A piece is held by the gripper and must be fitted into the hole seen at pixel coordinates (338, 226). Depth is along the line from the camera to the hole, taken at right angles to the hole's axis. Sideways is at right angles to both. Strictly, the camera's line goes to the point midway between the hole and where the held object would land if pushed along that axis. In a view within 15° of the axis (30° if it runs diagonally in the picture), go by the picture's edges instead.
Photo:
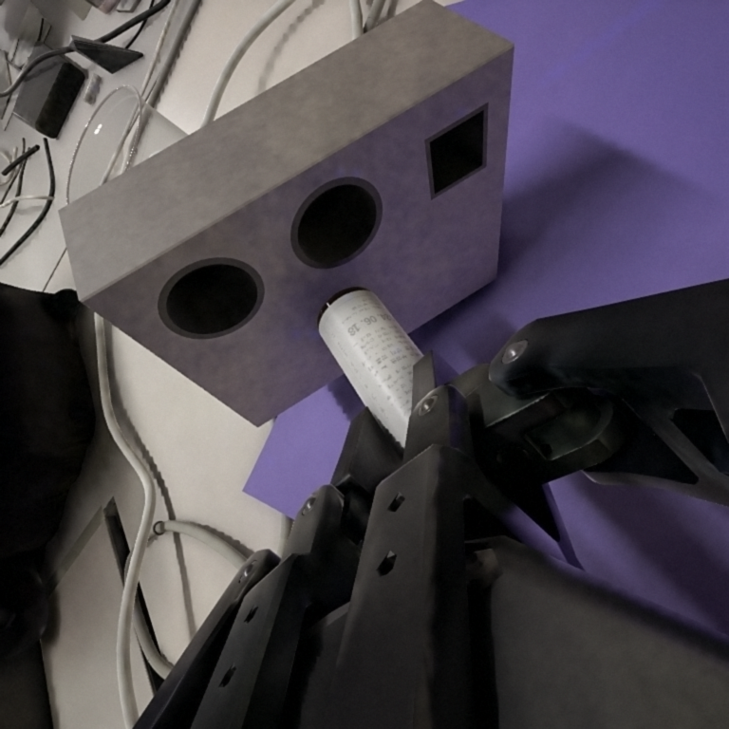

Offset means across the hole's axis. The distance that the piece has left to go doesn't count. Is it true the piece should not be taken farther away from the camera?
Yes

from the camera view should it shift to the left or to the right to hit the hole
to the right

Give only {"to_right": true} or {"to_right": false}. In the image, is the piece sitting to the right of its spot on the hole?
{"to_right": false}

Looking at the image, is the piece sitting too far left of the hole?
Yes
